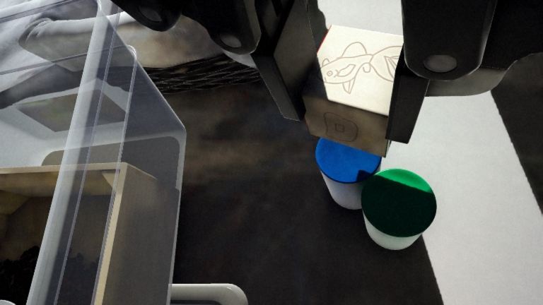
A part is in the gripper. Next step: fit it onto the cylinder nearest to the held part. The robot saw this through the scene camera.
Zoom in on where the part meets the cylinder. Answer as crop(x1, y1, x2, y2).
crop(250, 10, 460, 220)
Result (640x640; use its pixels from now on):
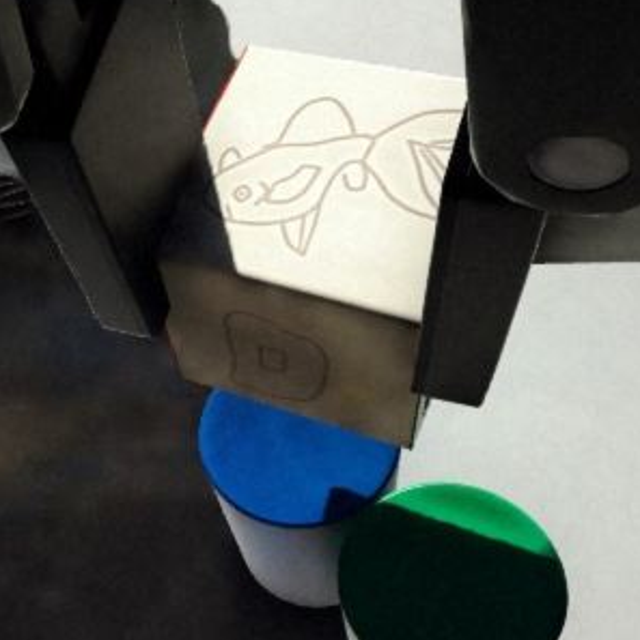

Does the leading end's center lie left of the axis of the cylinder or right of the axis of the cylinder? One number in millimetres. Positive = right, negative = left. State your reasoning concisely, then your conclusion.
Leading end at [332, 317], cylinder at [297, 431]
Gap along the axis ≈ 20.6 mm
Pushed straight on, it lands at [337, 381]
Its miss has a component of 46.4 px right
Scale that way ≈ 6.92 px/mm
Offset = 46.4 / 6.92 = 6.7 mm
So: +6.7

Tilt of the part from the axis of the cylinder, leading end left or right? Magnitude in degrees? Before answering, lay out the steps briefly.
Leading end at [332, 317]
20 mm back along its center line: [330, 225]
If it were straight, that would be at [326, 234]
The difference has a component of 5.5 px right
At about 9.34 px/mm, that's 5.5 / 9.34 = 0.6 mm
Its rear end leans asin(0.6 / 20) = 2° that way, so its leading end points left
So: Left, 2°

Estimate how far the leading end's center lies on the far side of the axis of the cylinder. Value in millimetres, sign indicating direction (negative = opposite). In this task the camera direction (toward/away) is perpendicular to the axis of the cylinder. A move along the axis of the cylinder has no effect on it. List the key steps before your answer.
Leading end at [332, 317], cylinder at [297, 431]
Gap along the axis ≈ 20.6 mm
Pushed straight on, it lands at [337, 381]
Its miss has a component of 44.7 px away from the camera
Scale that way ≈ 6.15 px/mm
Offset = 44.7 / 6.15 = 7.3 mm
So: +7.3

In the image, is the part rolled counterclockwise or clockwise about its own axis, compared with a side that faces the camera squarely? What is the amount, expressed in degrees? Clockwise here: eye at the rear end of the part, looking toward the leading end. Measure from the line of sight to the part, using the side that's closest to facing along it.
Clockwise, 22°

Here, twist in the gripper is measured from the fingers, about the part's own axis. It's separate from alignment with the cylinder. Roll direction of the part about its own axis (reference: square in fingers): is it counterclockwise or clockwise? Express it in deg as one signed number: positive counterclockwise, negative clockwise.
-5

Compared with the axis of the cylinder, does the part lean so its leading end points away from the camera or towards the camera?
Towards

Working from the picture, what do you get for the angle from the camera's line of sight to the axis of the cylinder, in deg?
21°

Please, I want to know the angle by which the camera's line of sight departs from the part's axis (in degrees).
31°

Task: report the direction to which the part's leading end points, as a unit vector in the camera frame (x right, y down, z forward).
[0.26, 0.41, 0.88]

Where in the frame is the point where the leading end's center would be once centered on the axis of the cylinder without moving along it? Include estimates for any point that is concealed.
[286, 374]

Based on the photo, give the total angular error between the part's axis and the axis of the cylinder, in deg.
4°
